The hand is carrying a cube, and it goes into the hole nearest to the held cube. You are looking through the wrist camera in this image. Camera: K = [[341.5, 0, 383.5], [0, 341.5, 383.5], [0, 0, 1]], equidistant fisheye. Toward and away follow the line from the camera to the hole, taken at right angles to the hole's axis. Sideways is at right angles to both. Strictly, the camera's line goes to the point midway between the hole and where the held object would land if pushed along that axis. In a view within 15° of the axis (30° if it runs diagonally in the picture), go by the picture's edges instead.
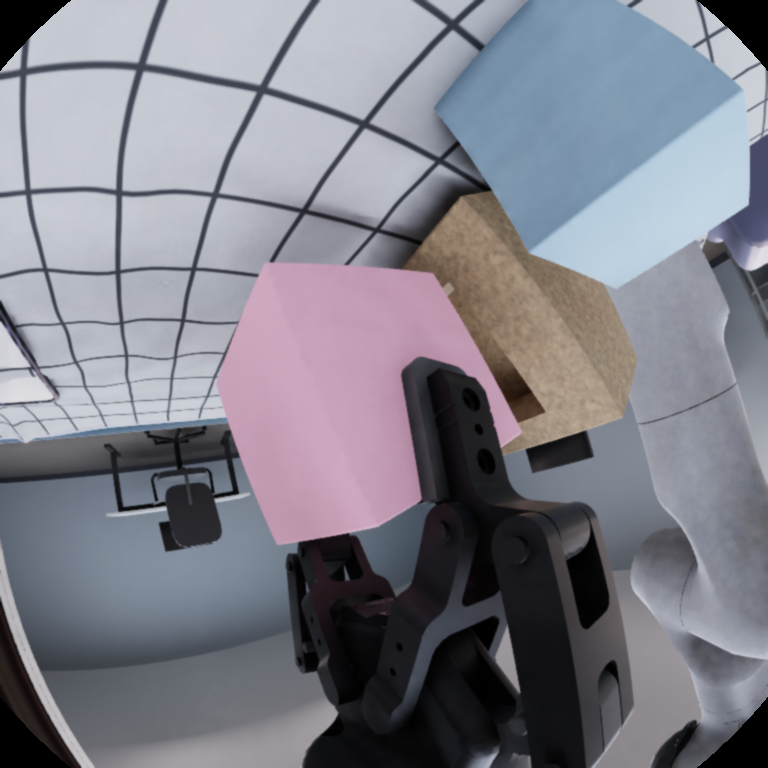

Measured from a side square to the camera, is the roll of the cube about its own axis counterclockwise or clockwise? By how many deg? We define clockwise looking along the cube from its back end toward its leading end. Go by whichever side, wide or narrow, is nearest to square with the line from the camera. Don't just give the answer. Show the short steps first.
Across its leading end, its midline runs from (384, 321) to (455, 462)
Square to the camera, that would run from (396, 312) to (440, 466)
So it's rolled about 15° counterclockwise
Final answer: 15° counterclockwise

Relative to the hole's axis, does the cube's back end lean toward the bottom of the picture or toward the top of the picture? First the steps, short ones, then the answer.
Leading end at (418, 389)
50 mm back along its center line: (320, 416)
If it were straight, that would be at (331, 462)
The difference has a component of 39.9 px toward the top of the picture
At about 2.92 px/mm, that's 39.9 / 2.92 = 13.7 mm
Its back end leans asin(13.7 / 50) = 16° that way, so its leading end points toward the bottom of the picture
Final answer: up

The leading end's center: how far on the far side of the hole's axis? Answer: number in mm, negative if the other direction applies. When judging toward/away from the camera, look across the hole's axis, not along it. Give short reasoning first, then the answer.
Leading end at (418, 389), hole at (452, 377)
Gap along the axis ≈ 27.5 mm
Pushed straight in, it lands at (453, 359)
Its miss has a component of 13.0 px to the near side
Scale that way ≈ 1.41 px/mm
Offset = 13.0 / 1.41 = 9.2 mm
Final answer: -9.2

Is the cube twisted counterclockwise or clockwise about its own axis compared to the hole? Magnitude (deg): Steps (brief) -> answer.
Across its leading end, its midline runs from (384, 321) to (455, 462)
Matched to the hole, that would run from (385, 320) to (453, 463)
So it's rolled about 2° counterclockwise
Final answer: 2° counterclockwise

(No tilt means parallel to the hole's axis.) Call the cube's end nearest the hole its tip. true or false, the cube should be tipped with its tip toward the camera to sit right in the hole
true
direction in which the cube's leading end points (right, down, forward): [0.72, -0.17, 0.68]
